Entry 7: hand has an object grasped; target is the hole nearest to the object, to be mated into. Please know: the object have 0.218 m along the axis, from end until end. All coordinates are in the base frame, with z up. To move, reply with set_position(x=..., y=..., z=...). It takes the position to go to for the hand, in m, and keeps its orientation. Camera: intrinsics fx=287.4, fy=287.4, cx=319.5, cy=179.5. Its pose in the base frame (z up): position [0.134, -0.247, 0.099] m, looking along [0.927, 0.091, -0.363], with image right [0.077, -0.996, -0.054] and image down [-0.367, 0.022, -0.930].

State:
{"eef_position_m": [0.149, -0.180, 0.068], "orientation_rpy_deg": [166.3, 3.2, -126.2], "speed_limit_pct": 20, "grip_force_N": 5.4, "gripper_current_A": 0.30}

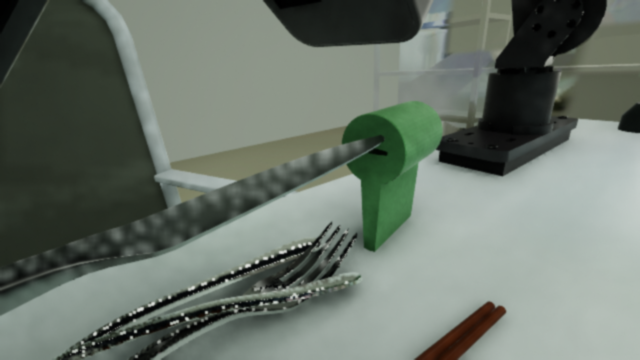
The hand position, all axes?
[0.149, -0.180, 0.068]
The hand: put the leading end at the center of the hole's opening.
set_position(x=0.164, y=-0.177, z=0.057)
